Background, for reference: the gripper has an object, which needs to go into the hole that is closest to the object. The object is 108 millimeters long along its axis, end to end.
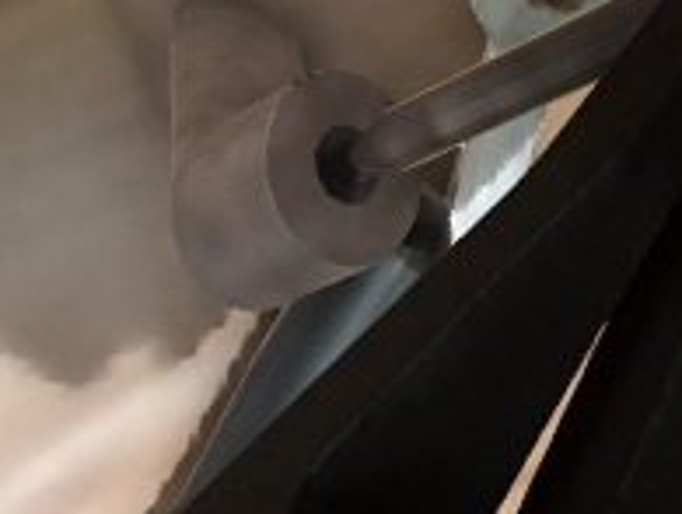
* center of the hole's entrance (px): (348, 164)
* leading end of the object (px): (359, 158)
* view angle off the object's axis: 48 degrees
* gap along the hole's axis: 2.0 mm
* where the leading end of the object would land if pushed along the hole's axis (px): (347, 163)

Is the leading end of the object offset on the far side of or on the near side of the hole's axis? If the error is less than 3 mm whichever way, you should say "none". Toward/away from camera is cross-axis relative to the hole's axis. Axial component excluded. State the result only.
none

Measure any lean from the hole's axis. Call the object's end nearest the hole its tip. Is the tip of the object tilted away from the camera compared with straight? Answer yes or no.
no

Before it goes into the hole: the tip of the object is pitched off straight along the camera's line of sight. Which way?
Toward the lens

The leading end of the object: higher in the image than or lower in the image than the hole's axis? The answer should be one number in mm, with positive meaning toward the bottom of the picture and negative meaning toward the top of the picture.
0.0
